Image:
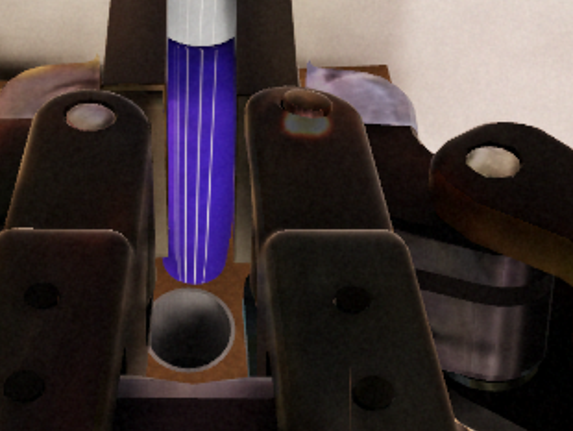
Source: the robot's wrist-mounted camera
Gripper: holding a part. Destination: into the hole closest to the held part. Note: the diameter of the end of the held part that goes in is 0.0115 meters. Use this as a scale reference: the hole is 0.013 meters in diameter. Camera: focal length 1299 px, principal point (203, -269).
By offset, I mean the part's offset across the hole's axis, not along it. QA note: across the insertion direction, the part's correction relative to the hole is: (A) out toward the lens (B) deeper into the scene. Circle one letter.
A

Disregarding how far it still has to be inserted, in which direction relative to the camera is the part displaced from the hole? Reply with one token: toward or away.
away

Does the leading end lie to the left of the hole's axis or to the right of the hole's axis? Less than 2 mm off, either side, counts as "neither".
neither

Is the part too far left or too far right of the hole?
right

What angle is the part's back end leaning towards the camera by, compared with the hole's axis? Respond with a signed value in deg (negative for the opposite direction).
-5.6

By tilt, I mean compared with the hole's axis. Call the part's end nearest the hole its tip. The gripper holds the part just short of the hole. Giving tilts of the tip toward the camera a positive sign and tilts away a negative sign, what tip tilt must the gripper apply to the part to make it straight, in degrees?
-5.6°

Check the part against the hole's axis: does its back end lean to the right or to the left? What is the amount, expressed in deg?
right, 0.5 deg

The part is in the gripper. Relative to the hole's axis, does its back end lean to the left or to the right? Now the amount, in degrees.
right, 0.5 deg
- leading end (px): (194, 258)
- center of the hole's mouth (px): (188, 328)
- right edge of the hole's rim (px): (231, 329)
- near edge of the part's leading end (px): (194, 284)
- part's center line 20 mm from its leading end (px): (196, 154)
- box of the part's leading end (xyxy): [161, 233, 227, 284]
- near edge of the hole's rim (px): (188, 368)
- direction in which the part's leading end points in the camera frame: [-0.02, 0.91, 0.42]
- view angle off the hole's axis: 34.7 deg
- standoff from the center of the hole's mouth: 15.5 mm
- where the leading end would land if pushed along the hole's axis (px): (193, 324)
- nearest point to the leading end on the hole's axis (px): (189, 263)
